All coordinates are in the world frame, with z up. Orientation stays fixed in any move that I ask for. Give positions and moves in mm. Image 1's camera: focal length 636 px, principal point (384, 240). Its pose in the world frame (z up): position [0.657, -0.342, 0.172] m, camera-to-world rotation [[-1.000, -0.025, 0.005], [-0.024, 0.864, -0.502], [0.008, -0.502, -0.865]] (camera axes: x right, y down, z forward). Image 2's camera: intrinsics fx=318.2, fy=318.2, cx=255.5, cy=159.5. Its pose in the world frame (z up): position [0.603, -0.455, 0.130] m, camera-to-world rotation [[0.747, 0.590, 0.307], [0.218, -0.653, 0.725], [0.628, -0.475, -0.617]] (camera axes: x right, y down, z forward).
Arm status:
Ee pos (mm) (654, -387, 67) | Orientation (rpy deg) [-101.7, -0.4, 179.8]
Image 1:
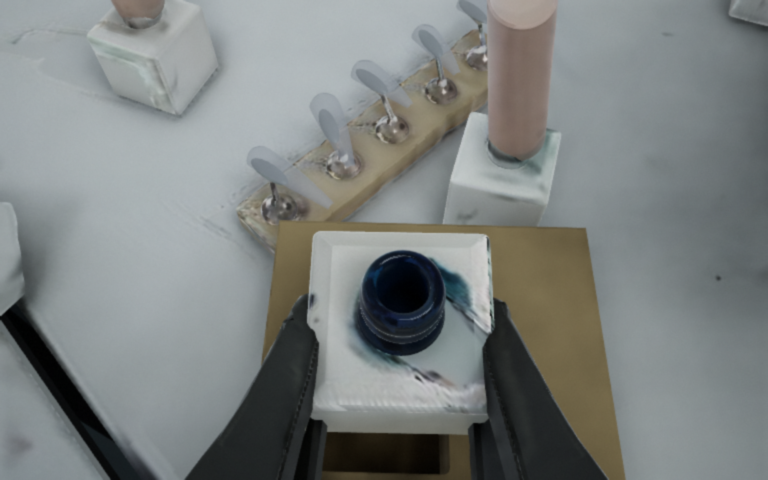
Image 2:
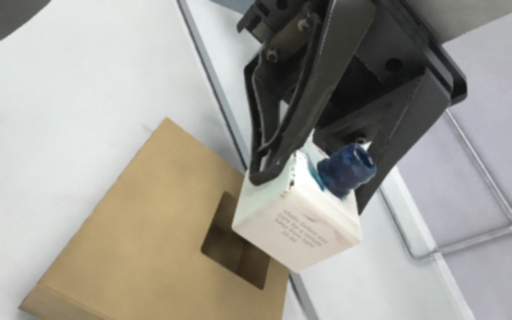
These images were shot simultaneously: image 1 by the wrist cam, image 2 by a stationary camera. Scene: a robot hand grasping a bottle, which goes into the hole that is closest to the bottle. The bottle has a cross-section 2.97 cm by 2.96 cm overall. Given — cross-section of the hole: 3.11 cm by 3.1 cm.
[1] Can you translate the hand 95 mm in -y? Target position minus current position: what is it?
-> (0, -95, 0)
